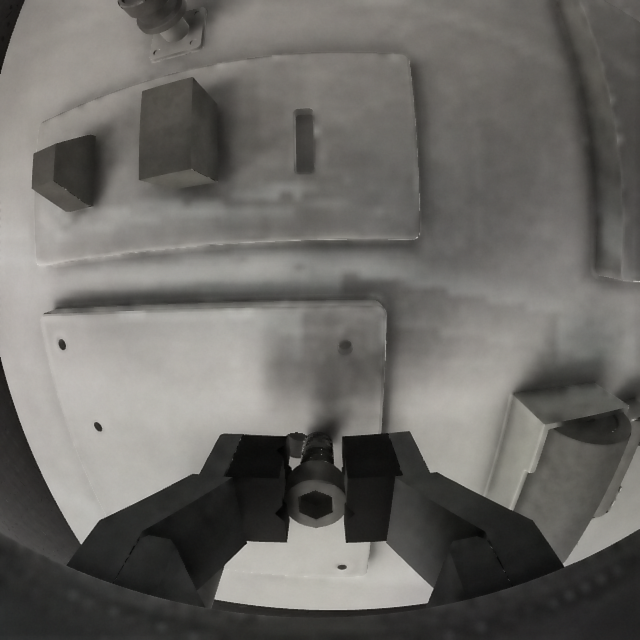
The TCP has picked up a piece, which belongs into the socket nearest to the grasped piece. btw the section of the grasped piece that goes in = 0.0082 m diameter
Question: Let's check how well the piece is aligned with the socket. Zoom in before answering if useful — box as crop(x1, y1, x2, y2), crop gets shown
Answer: crop(240, 400, 380, 540)
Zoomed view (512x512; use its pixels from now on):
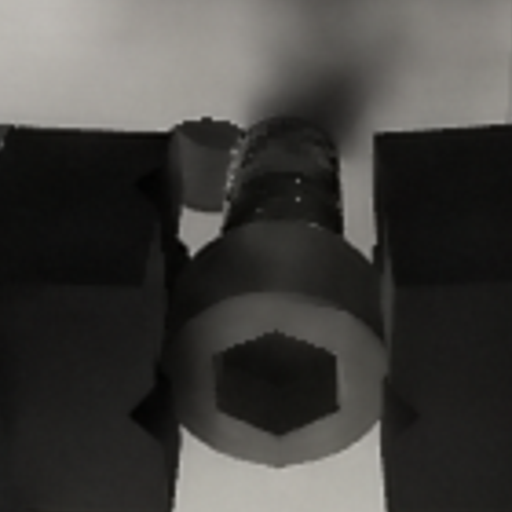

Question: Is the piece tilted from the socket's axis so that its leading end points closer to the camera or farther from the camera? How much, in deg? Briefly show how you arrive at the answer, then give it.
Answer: Leading end at (285, 160)
20 mm back along its center line: (279, 304)
If it were straight, that would be at (271, 340)
The difference has a component of 34.2 px closer to the camera
At about 11.58 px/mm, that's 34.2 / 11.58 = 3.0 mm
Its rear end leans asin(3.0 / 20) = 9° that way, so its leading end points farther from the camera
=> Farther, 9°

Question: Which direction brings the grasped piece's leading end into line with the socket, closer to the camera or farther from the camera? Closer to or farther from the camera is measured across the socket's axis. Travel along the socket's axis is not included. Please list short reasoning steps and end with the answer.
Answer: Leading end at (285, 160), socket at (210, 168)
Gap along the axis ≈ 0.8 mm
Pushed straight in, it lands at (285, 155)
Its miss has a component of 21.9 px closer to the camera
Scale that way ≈ 10.45 px/mm
Offset = 21.9 / 10.45 = 2.1 mm
=> Farther

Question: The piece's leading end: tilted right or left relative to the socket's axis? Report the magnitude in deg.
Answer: Left, 1°
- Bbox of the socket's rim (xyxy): [153, 120, 268, 212]
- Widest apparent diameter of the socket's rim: 116 px
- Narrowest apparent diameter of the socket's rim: 91 px
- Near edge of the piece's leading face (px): (291, 112)
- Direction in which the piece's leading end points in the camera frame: [0.01, -0.09, 1.00]
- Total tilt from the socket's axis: 9°
